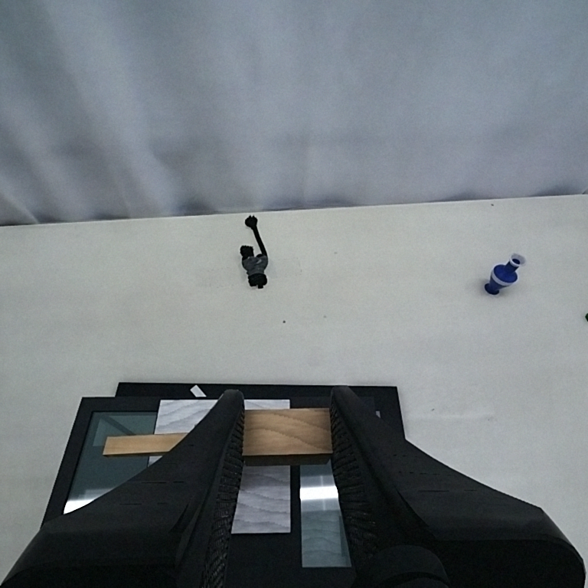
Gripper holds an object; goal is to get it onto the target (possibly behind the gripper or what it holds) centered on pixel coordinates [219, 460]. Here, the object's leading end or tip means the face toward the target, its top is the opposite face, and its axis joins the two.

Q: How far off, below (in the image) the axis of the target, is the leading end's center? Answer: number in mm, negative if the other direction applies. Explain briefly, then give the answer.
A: Leading end at (218, 445), target at (219, 460)
Gap along the axis ≈ 31.6 mm
Pushed straight on, it lands at (228, 460)
Its miss has a component of 0.1 px up in the image
Scale that way ≈ 2.57 px/mm
Offset = 0.1 / 2.57 = 0.0 mm
Final answer: 0.0
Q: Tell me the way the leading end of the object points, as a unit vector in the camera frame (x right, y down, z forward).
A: [-0.03, 0.58, 0.82]
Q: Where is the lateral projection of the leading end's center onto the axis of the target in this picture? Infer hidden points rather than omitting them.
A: (207, 445)
